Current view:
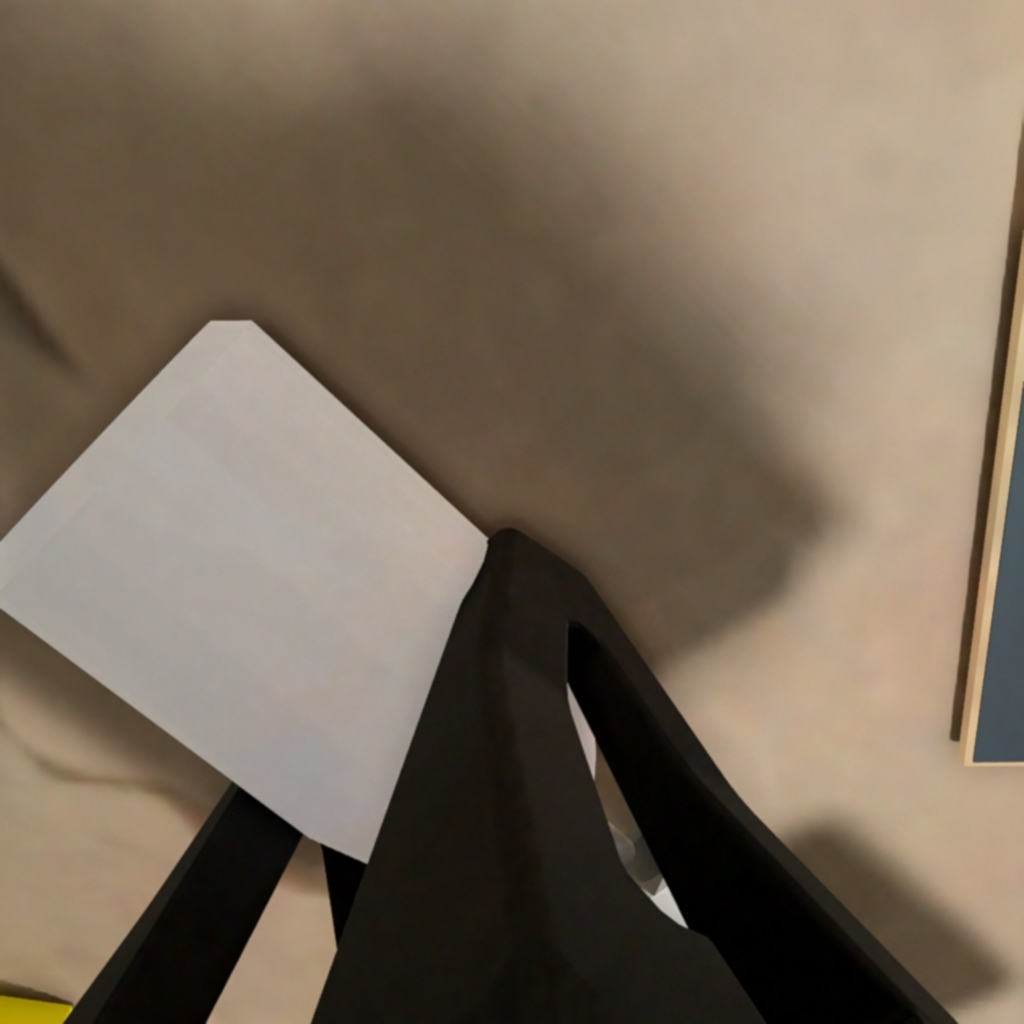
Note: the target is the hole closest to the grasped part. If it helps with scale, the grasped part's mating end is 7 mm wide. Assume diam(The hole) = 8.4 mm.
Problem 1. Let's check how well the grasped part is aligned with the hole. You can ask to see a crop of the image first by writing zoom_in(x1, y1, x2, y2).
zoom_in(490, 740, 700, 950)
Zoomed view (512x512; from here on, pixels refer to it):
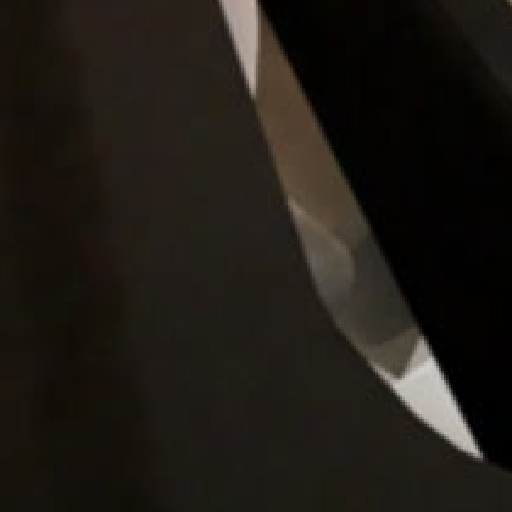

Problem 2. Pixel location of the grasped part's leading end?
(302, 299)

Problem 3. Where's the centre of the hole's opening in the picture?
(393, 274)

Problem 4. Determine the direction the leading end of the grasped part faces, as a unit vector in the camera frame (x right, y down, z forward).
[0.69, 0.65, 0.30]

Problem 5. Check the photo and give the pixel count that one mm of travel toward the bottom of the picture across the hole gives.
19.4

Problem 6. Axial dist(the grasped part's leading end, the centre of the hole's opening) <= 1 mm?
Yes

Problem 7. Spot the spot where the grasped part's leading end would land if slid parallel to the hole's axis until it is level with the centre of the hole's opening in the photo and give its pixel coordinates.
(309, 304)

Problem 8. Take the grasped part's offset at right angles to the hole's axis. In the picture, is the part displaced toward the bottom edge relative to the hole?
Yes

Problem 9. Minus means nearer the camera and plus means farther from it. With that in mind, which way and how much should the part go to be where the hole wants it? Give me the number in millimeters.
-4.3 mm

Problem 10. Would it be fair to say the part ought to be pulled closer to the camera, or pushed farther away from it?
pulled
